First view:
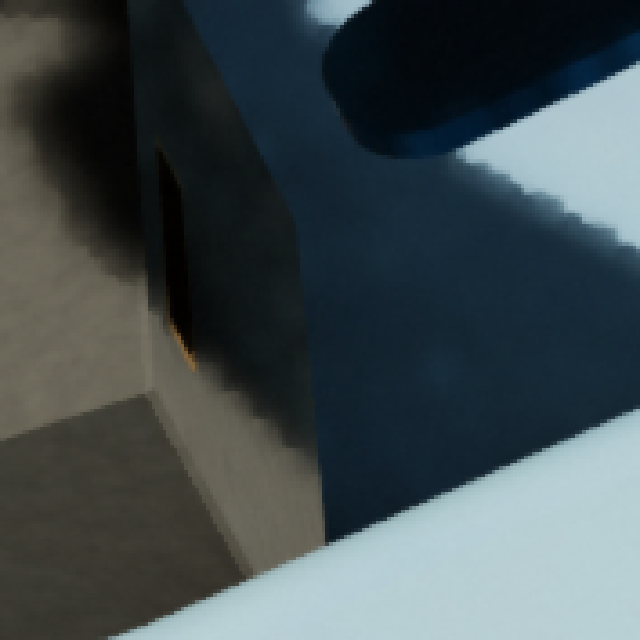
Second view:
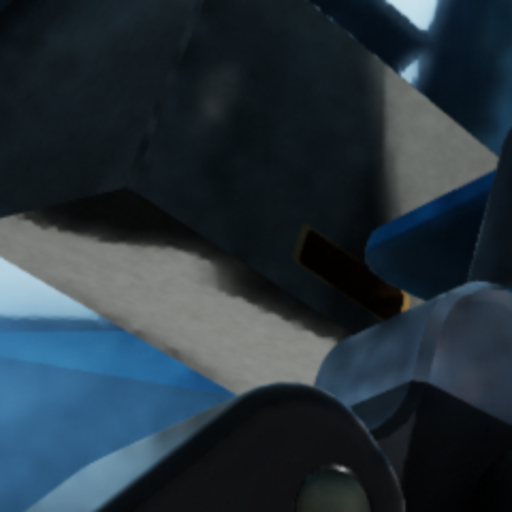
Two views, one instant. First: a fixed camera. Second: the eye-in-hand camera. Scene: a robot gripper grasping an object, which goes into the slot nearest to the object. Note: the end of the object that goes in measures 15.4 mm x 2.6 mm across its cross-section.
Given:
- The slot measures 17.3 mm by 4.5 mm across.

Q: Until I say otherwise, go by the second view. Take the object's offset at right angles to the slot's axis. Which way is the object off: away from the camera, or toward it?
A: toward

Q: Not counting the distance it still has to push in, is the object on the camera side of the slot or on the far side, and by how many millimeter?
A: On the camera side, 5.3 mm.

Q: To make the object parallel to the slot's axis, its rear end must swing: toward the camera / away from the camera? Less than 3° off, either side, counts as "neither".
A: away

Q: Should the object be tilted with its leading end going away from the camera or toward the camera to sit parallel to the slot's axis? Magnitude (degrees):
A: toward, 10.6°

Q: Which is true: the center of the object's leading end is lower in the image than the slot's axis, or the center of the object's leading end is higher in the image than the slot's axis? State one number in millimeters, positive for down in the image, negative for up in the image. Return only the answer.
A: +1.1

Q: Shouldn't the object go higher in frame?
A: Yes

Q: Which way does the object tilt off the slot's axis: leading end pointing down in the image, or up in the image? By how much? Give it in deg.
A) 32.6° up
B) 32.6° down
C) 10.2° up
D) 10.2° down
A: D

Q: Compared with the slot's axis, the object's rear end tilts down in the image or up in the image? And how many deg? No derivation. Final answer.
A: up, 10.2°
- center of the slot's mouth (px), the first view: [175, 252]
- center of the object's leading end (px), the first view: [336, 110]
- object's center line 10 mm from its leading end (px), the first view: [477, 43]
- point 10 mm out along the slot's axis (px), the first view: [319, 204]
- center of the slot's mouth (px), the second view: [353, 278]
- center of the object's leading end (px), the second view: [402, 280]
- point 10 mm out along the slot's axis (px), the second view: [414, 269]
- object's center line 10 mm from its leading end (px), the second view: [453, 256]
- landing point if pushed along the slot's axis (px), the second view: [322, 292]
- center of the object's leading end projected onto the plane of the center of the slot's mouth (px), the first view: [150, 172]
